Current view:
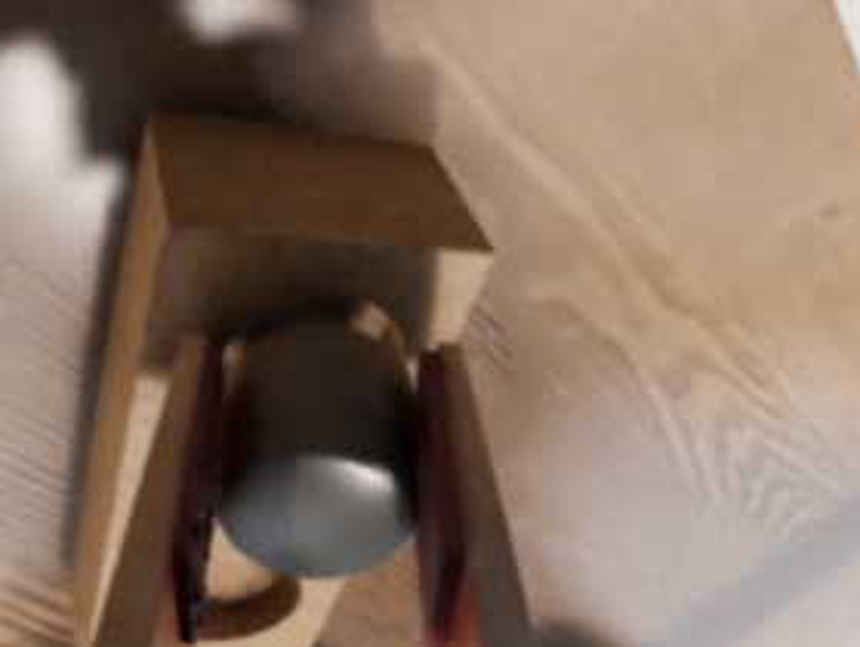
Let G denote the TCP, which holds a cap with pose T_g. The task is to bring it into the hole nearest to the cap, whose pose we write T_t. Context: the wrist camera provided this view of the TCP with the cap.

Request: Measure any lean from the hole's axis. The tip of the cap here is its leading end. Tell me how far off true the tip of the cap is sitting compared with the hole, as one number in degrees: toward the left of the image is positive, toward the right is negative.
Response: -12.3°
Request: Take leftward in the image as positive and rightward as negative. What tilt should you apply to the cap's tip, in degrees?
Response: 12.3°
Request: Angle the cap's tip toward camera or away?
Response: toward
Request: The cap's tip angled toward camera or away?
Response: away
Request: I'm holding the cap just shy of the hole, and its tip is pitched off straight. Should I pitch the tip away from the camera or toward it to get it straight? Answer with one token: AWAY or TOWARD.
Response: TOWARD
